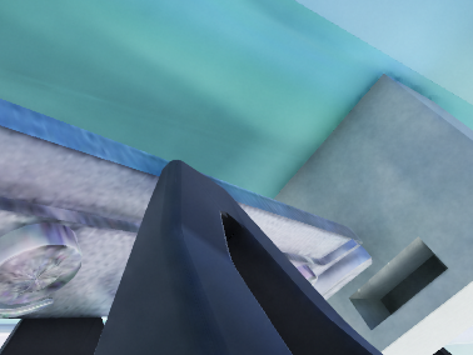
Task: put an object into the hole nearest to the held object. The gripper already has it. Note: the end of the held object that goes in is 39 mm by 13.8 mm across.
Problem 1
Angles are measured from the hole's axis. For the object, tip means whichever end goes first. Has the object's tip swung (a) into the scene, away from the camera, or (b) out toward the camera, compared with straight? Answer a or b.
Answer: a
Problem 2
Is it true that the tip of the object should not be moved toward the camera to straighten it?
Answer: No
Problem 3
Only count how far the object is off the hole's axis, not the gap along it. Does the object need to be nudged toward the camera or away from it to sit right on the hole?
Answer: Toward it
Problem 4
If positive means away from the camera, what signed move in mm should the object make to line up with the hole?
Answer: -10.6 mm
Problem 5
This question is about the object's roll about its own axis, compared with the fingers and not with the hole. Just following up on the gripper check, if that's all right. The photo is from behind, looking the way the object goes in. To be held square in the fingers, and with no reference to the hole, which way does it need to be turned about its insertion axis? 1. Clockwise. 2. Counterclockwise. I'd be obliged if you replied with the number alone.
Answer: 1
